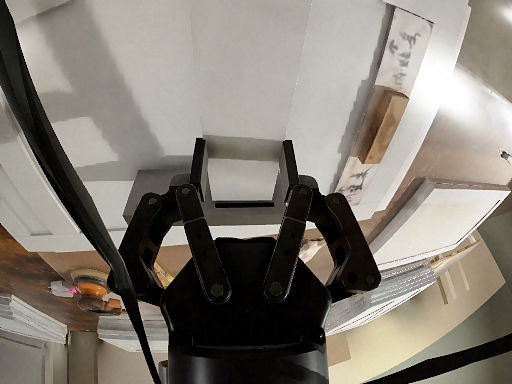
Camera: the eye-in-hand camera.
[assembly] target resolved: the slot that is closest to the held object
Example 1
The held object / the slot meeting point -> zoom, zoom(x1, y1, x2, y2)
zoom(110, 0, 380, 270)
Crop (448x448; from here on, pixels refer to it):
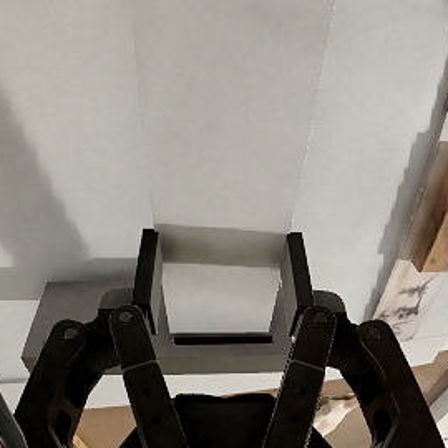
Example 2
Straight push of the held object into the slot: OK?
Not yet. Swing the held object's back end 9° away from the viewer, pivoting on its leading end. Move the held object 2.7 mm to the right and 4.6 mm toward the viewer. Then slide it straight in.
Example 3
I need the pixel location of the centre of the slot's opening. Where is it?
[223, 340]
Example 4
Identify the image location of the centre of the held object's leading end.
[219, 328]
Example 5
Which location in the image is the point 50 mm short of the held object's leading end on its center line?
[221, 269]
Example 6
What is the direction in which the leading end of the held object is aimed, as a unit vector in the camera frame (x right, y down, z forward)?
[-0.06, 0.55, 0.83]
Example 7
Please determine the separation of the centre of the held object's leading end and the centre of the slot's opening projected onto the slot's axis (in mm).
4.2 mm
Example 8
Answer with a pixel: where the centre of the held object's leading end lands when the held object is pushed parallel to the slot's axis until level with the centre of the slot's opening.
[219, 333]
